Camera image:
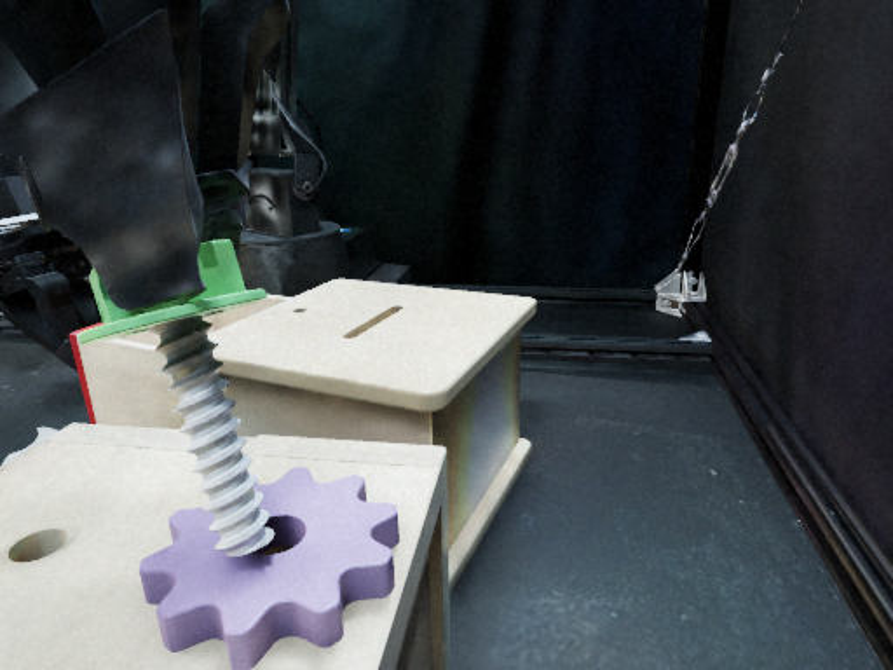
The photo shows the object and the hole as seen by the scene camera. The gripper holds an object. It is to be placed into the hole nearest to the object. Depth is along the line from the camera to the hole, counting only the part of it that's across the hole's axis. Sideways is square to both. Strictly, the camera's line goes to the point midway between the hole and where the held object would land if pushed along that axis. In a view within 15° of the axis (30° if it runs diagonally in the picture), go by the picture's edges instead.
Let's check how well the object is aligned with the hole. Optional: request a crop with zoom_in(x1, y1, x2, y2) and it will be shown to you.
zoom_in(10, 240, 440, 670)
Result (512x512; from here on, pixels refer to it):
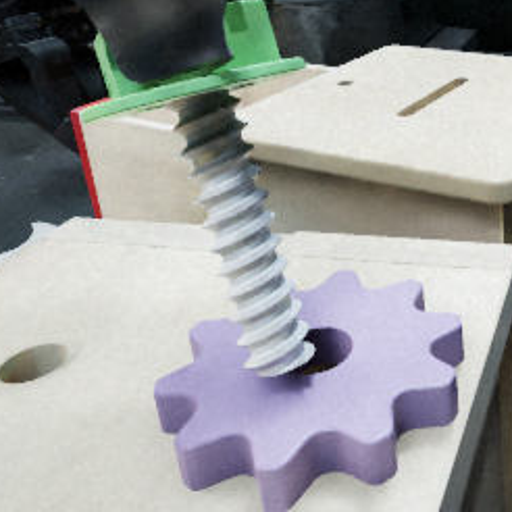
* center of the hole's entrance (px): x=315, y=349
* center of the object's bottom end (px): x=284, y=362
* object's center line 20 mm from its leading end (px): x=250, y=250
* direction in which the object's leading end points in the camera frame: [0.25, 0.96, 0.09]
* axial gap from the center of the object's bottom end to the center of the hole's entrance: 3.7 mm
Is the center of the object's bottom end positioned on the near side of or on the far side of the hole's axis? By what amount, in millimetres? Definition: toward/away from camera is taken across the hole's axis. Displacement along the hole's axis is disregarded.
6.5 mm to the near side
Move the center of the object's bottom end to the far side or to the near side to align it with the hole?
far side
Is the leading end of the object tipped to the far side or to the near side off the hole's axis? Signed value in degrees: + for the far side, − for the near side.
-18.2
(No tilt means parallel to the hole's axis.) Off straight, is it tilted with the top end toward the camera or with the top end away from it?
Top away
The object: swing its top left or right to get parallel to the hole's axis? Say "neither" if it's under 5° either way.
right
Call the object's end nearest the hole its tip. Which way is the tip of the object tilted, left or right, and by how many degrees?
Right, 7.4 degrees
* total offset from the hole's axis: 8.4 mm
